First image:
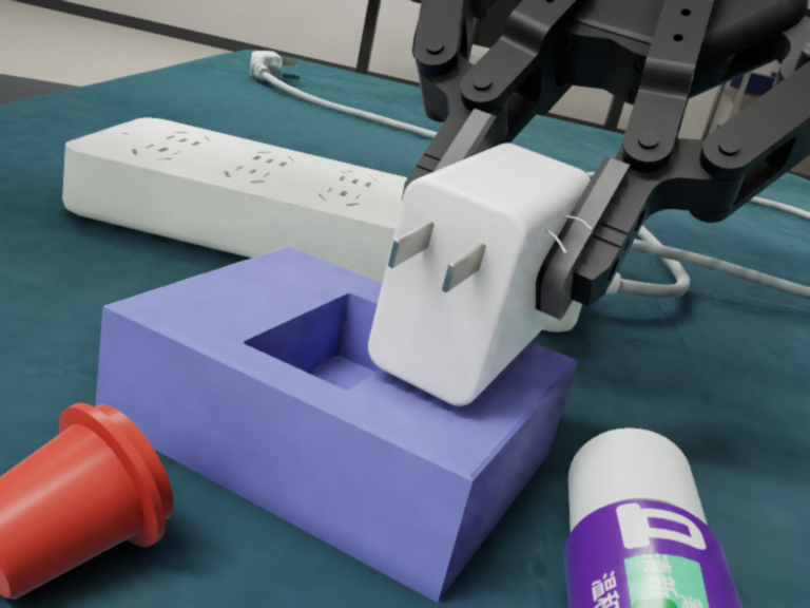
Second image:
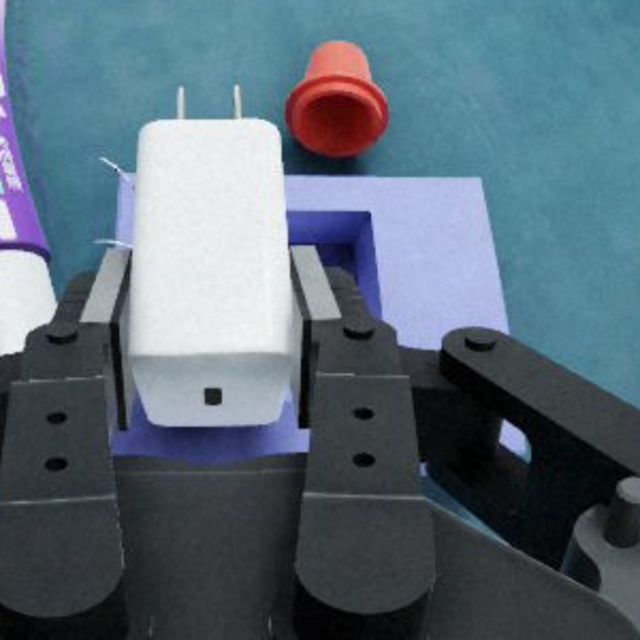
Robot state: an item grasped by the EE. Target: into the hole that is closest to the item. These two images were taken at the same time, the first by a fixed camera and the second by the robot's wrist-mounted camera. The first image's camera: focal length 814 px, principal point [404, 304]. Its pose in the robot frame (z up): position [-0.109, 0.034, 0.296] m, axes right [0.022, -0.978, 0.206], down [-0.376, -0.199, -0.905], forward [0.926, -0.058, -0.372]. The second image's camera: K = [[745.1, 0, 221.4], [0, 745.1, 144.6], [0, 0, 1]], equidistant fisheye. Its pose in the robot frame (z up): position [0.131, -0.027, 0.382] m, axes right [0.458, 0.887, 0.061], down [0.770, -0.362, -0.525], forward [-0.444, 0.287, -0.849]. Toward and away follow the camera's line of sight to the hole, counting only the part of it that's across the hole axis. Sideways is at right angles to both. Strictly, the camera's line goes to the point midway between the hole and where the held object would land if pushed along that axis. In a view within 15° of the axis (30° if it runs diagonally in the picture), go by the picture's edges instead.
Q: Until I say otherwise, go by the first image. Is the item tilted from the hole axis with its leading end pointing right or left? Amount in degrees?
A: left, 1.5°

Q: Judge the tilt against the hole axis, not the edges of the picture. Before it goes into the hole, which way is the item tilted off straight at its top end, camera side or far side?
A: Camera side

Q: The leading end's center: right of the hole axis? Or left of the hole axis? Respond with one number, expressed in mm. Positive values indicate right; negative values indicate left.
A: 29.3

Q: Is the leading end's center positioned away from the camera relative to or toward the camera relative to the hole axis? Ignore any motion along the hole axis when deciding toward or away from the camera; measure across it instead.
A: toward

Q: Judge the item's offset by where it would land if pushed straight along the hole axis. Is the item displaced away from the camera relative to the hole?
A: No
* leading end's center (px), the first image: [458, 349]
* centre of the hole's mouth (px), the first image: [348, 335]
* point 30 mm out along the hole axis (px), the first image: [369, 230]
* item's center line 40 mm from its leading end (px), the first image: [500, 210]
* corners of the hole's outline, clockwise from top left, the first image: [241, 342], [349, 292], [440, 329], [347, 390]
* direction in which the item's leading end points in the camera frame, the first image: [-0.22, 0.86, 0.46]
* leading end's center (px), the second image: [212, 326]
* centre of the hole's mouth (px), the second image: [322, 301]
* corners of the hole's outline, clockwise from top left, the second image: [257, 209], [370, 210], [390, 397], [265, 402]
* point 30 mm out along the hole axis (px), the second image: [346, 255]
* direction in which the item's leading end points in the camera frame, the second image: [0.00, 0.59, 0.81]
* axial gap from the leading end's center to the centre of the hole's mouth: 4.8 mm
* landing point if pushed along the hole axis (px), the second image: [211, 332]
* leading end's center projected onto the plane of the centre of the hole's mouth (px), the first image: [454, 365]

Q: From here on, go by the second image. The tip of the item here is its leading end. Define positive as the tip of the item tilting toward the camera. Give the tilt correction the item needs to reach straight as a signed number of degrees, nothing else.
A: -2.9

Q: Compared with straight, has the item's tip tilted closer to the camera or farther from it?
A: Closer to the camera.
